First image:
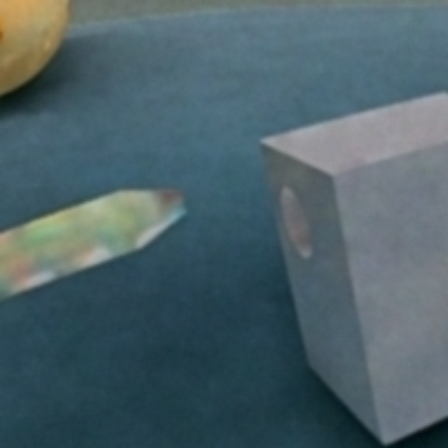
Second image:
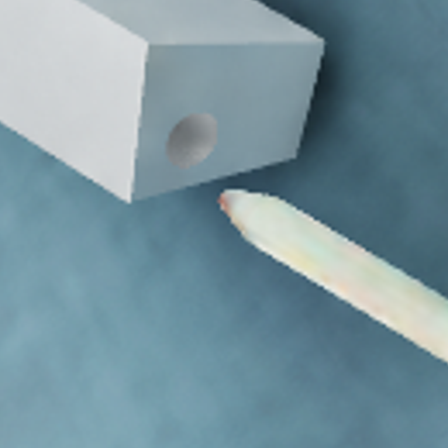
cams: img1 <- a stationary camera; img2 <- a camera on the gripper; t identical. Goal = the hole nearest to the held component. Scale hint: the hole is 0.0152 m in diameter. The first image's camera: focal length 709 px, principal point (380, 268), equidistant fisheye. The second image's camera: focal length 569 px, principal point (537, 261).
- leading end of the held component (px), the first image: (183, 201)
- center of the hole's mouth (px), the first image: (295, 222)
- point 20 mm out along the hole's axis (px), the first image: (203, 253)
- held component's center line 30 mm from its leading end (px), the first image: (37, 253)
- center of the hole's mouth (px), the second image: (193, 140)
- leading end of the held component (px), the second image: (225, 196)
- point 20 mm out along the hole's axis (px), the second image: (258, 180)
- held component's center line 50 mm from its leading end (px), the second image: (411, 308)
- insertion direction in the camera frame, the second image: [-0.86, -0.51, 0.10]
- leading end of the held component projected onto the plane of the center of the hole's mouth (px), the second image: (152, 151)
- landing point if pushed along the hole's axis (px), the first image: (283, 171)
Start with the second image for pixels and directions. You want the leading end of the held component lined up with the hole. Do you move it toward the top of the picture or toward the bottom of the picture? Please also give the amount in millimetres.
up, 7.3 mm
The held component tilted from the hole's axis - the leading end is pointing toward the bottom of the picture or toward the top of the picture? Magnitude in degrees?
down, 1°
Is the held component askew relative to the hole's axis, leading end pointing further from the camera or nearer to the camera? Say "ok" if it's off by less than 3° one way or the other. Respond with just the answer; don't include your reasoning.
ok
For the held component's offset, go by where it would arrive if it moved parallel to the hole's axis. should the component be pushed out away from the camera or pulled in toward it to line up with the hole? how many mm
pushed out away from the camera, 8.3 mm
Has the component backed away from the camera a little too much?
No
